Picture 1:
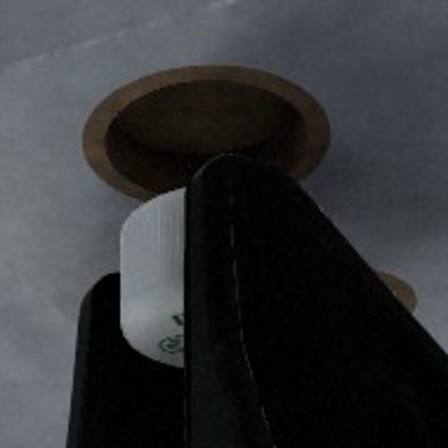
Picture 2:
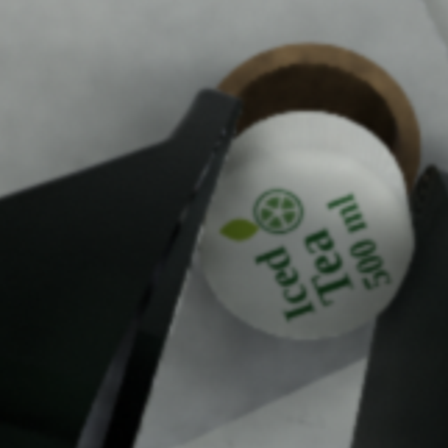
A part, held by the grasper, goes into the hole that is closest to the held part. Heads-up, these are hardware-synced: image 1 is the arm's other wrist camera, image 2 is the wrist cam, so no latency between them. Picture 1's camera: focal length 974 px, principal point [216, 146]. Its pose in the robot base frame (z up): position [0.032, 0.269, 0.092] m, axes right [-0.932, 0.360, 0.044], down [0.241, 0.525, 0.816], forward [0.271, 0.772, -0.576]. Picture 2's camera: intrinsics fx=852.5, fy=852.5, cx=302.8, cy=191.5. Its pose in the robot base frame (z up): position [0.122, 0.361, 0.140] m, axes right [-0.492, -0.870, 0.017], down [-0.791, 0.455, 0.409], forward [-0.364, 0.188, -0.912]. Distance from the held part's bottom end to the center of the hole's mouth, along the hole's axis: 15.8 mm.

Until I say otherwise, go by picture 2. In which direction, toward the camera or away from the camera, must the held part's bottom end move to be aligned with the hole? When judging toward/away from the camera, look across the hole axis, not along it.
toward
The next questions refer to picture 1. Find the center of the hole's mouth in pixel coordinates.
[206, 144]
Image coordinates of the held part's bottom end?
[225, 236]
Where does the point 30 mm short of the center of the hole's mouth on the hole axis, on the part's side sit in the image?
[215, 323]
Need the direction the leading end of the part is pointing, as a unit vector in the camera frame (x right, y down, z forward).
[-0.03, -0.83, 0.55]
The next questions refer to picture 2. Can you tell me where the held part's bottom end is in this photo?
[306, 205]
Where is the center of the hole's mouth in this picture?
[308, 154]
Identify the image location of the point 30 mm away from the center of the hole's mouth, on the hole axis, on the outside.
[313, 234]
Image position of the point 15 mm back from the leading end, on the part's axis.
[305, 251]
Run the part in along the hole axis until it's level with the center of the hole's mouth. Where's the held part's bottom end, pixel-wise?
[304, 166]
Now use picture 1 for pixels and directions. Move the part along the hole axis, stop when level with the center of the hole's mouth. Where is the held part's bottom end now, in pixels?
[220, 147]
